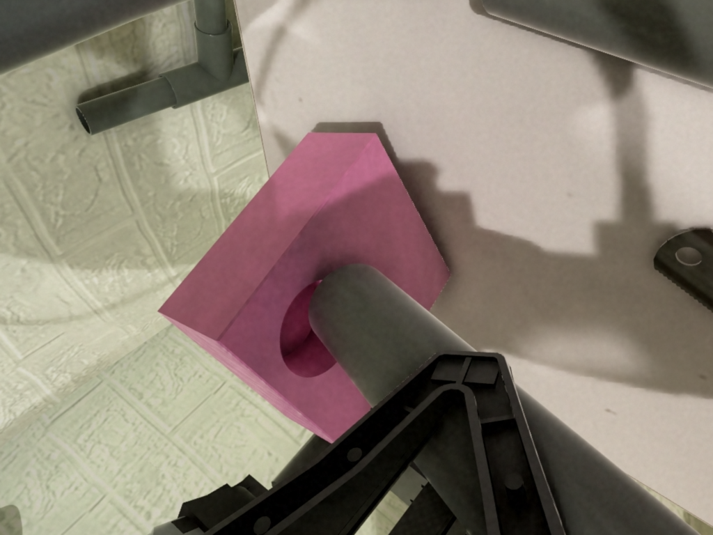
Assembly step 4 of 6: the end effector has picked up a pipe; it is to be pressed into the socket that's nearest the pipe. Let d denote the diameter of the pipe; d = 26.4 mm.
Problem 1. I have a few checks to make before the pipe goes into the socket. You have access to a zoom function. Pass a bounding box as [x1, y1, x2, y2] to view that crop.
[210, 80, 640, 510]
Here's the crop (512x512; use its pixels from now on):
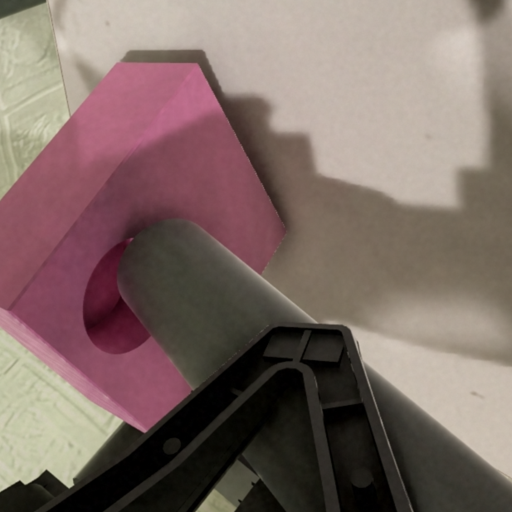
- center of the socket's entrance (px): (130, 296)
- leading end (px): (165, 267)
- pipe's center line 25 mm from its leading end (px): (215, 317)
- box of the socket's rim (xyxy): [82, 237, 171, 354]
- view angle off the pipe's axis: 38°
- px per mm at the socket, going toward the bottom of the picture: 4.0
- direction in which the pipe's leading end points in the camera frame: [-0.44, -0.38, 0.81]
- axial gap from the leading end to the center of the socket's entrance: 6.4 mm
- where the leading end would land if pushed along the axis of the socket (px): (147, 261)
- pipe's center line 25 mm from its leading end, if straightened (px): (246, 292)
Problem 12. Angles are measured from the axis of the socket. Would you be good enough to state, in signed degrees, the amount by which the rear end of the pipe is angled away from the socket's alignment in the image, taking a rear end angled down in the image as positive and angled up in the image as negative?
+17°
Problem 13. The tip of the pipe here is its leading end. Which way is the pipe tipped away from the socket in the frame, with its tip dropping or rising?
rising
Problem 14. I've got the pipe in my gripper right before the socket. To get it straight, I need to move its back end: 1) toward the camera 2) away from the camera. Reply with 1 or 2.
2
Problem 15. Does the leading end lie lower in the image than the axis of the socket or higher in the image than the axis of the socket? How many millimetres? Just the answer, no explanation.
9.8 mm higher
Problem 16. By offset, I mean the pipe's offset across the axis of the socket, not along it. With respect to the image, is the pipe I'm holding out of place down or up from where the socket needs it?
up
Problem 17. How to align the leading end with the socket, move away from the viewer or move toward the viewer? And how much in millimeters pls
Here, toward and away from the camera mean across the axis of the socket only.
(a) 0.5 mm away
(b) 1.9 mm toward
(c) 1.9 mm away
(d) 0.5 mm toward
b
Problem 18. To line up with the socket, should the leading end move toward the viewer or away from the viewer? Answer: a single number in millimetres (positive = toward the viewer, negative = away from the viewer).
1.9
